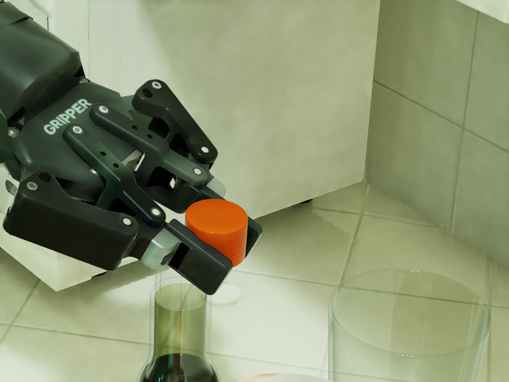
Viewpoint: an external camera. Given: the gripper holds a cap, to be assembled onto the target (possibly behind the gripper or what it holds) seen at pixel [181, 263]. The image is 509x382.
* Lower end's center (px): (213, 252)
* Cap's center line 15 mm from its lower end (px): (215, 227)
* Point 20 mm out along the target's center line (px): (182, 229)
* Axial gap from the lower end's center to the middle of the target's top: 0.6 cm
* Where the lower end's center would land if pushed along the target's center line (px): (213, 262)
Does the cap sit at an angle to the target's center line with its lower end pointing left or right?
Left
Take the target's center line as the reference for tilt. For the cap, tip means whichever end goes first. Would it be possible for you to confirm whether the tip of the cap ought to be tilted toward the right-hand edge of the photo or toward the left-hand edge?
It ought to be tilted toward the right-hand edge.
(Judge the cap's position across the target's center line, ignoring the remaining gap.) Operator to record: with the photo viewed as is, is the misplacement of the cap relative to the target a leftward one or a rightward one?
Rightward
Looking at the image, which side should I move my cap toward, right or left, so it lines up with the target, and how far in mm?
Left, 16 mm
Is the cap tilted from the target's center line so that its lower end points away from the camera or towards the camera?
Away
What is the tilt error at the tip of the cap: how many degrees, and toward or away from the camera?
4° away from the camera
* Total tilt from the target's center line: 5°
